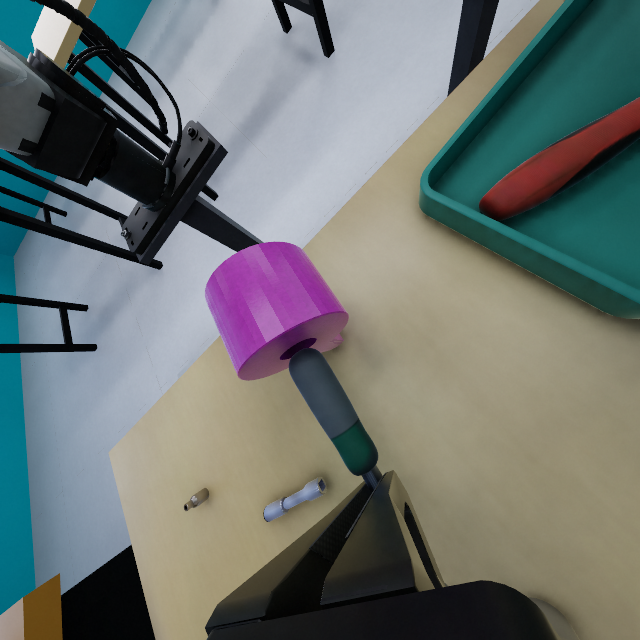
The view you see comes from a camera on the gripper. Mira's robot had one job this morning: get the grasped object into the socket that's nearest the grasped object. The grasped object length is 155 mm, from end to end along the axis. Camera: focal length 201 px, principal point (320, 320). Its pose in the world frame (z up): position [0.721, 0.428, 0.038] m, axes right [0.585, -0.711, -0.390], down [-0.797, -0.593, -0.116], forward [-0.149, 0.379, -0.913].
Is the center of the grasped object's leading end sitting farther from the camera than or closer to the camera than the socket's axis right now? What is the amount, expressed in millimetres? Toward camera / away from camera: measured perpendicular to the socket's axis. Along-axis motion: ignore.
Can't tell exactly from this view: probably between 4.0 mm closer and 7.0 mm farther. A closer look or another angle would help.
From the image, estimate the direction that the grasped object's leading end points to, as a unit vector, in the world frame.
[0.29, 0.96, 0.02]
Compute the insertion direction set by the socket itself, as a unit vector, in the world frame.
[0.29, 0.96, 0.00]
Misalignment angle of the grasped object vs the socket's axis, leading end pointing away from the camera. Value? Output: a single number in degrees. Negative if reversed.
-0.8
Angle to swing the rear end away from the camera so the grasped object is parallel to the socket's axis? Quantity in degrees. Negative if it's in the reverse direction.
-0.8
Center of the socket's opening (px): (298, 349)
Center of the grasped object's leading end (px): (299, 351)
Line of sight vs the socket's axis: 75.4 degrees
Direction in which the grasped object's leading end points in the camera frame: [-0.52, -0.80, 0.30]
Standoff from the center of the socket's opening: 2.1 mm
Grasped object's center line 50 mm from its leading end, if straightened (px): (344, 432)
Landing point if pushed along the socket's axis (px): (297, 348)
